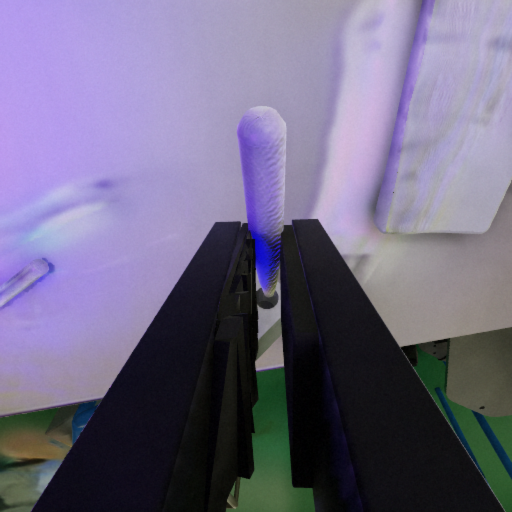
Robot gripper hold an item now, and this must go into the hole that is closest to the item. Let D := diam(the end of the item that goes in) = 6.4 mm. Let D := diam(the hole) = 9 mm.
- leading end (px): (268, 293)
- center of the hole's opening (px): (266, 297)
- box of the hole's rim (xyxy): [254, 286, 278, 309]
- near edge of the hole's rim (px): (264, 309)
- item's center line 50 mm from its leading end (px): (264, 178)
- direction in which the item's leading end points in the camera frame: [0.05, 0.54, 0.84]
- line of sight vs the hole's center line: 21°
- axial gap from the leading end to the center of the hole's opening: 16.6 mm
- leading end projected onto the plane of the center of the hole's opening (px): (266, 310)

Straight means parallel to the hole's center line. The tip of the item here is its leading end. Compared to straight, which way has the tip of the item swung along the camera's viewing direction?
Toward the camera

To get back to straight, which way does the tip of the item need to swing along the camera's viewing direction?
Away from the camera

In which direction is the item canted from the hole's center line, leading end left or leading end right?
right

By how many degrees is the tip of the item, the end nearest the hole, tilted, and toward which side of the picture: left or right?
5° to the right

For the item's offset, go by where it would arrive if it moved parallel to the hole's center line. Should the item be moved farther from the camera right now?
Yes

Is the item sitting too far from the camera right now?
No
